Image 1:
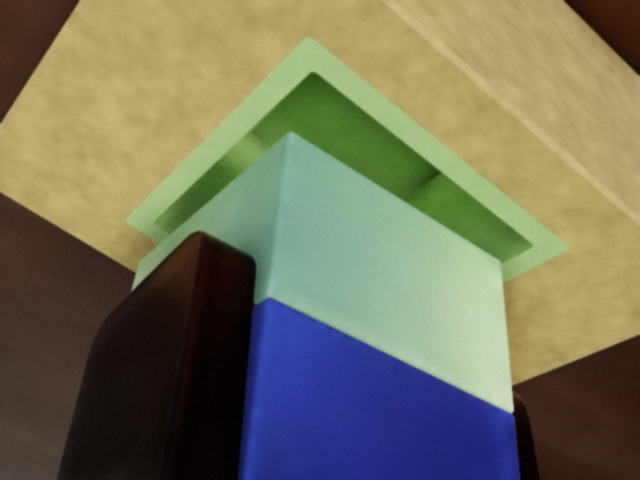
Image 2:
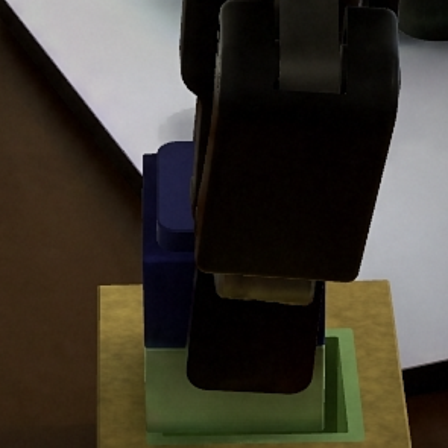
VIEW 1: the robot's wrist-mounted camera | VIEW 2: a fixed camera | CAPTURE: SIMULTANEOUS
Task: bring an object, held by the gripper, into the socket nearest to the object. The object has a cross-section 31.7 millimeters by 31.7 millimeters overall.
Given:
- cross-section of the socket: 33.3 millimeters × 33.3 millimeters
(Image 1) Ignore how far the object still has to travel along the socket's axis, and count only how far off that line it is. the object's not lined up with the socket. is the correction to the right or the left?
to the right
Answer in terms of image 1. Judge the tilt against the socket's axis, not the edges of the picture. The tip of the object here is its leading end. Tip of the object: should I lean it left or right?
Right.
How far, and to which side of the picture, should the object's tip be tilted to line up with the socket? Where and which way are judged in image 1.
7° to the right
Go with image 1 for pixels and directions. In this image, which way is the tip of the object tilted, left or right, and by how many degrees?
Left, 7 degrees
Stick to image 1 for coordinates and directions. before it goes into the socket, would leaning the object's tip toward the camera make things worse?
yes
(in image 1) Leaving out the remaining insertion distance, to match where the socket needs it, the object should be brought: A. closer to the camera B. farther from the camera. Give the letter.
A
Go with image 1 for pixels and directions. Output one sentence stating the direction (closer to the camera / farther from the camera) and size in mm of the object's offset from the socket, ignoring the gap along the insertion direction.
The object is 3.0 mm farther from the camera.
